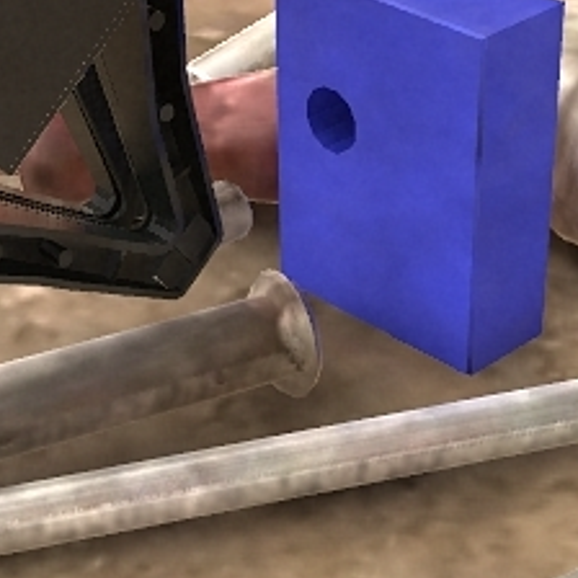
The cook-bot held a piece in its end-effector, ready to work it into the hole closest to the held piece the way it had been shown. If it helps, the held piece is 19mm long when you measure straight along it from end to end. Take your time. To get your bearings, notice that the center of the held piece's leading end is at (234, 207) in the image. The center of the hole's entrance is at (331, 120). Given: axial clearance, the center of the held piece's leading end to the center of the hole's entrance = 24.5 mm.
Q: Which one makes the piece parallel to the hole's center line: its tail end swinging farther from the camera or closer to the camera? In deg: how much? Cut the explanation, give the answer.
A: 0°

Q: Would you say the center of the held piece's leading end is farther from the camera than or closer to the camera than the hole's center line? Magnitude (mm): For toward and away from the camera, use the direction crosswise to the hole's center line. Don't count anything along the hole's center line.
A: farther, 2.0 mm

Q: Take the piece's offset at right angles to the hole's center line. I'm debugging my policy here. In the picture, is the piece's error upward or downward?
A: Downward

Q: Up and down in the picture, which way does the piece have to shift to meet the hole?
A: Up

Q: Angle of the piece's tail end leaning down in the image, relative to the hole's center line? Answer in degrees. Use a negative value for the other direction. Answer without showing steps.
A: -1

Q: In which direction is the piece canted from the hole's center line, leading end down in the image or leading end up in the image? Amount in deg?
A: down, 1°
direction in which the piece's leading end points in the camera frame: [0.72, -0.40, 0.57]
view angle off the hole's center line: 51°
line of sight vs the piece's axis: 55°
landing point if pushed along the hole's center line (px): (339, 157)
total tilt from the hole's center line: 1°
